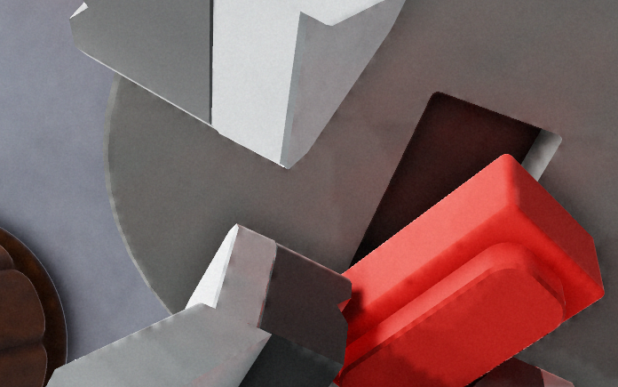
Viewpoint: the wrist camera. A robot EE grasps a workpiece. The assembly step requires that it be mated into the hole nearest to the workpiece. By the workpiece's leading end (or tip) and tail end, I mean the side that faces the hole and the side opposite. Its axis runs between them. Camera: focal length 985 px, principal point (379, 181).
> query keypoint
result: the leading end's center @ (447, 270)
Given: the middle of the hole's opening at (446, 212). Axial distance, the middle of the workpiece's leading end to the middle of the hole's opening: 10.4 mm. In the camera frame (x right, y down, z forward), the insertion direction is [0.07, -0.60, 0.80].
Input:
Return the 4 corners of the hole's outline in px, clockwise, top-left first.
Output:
(434, 89), (564, 136), (457, 315), (343, 278)

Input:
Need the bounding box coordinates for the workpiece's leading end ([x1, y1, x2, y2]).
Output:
[307, 150, 596, 373]

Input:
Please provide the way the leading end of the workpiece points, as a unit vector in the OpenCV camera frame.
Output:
[0.05, -0.53, 0.84]

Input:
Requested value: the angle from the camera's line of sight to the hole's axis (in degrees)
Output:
39

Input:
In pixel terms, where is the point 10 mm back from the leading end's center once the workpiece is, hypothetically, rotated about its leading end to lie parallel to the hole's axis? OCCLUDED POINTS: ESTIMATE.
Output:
(446, 331)

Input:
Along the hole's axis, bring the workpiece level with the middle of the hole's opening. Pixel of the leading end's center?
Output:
(448, 215)

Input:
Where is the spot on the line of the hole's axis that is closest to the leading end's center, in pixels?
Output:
(445, 266)

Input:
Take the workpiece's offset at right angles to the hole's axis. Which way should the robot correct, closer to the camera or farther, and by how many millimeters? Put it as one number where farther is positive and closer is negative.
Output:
-1 mm

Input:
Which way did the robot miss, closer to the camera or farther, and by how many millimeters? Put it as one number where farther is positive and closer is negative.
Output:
+1 mm

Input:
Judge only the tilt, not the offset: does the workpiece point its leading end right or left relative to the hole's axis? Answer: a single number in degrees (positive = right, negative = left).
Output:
-1

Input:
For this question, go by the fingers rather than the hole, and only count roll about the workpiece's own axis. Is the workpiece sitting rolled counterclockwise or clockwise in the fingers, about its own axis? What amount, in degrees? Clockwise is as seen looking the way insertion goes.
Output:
17° clockwise

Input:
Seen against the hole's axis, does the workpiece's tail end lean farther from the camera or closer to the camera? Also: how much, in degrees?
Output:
5° closer

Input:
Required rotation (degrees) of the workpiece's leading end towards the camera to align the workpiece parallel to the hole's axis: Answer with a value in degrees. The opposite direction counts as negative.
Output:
5

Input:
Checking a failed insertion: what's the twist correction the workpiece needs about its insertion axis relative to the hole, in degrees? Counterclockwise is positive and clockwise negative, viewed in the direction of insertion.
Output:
26°
